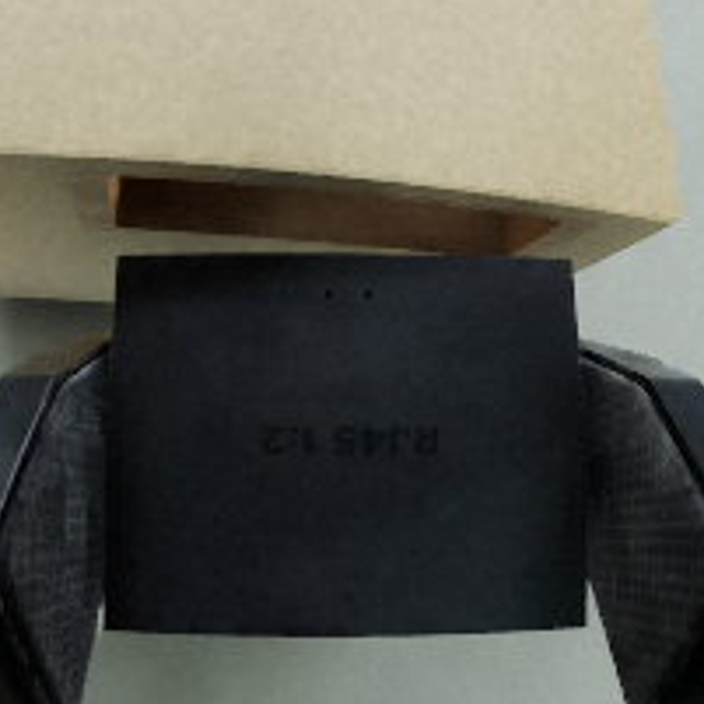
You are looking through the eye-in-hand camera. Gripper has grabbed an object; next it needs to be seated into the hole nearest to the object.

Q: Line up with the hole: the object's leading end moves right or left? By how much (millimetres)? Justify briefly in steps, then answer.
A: Leading end at (344, 276), hole at (332, 220)
Gap along the axis ≈ 6.8 mm
Pushed straight in, it lands at (345, 227)
Its miss has a component of 12.8 px right
Scale that way ≈ 7.69 px/mm
Offset = 12.8 / 7.69 = 1.7 mm
Answer: Left, 1.7 mm
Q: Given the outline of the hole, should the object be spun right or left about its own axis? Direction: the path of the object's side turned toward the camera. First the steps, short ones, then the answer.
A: Across its leading end, its midline runs from (131, 277) to (552, 280)
Matched to the hole, that would run from (126, 265) to (538, 291)
So it's rolled about 10° left
Answer: Right
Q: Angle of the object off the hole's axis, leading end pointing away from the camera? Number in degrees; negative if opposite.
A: 3
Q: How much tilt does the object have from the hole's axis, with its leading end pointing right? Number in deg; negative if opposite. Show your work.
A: Leading end at (344, 276)
30 mm back along its center line: (345, 511)
If it were straight, that would be at (338, 511)
The difference has a component of 6.9 px right
At about 8.06 px/mm, that's 6.9 / 8.06 = 0.9 mm
Its rear end leans asin(0.9 / 30) = 2° that way, so its leading end points left
Answer: -2
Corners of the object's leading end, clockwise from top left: (115, 254), (574, 258), (533, 300), (145, 297)
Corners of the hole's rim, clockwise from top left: (105, 175), (565, 221), (504, 260), (114, 227)
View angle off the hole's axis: 71°
